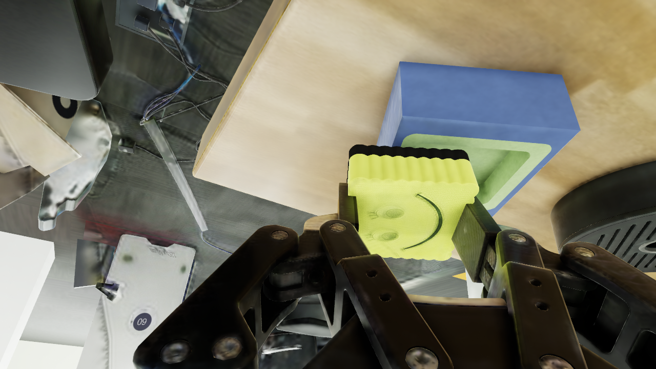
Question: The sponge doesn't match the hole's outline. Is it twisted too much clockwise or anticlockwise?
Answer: anticlockwise

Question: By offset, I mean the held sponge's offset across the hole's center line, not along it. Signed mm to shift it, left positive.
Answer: -26.0 mm

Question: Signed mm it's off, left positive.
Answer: 26.0 mm

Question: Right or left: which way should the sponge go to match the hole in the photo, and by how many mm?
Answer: Right, 26.0 mm

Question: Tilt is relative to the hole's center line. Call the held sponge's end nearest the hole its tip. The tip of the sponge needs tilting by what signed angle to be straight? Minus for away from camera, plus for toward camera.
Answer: +16°

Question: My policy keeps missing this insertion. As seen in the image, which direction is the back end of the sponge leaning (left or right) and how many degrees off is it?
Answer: Right, 5 degrees

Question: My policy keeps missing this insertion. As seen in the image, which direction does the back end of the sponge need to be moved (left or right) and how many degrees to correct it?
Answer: Left, 5 degrees

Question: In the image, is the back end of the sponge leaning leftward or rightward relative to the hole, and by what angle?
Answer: Rightward, 5°

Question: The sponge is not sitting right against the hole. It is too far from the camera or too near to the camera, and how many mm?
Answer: Too near to the camera, by 13.4 mm.

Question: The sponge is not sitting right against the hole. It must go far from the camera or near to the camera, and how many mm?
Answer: Far from the camera, by 13.4 mm.

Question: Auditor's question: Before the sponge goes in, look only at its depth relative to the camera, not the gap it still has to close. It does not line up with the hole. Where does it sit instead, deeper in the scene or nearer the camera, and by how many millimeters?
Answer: Nearer the camera, 13.4 mm
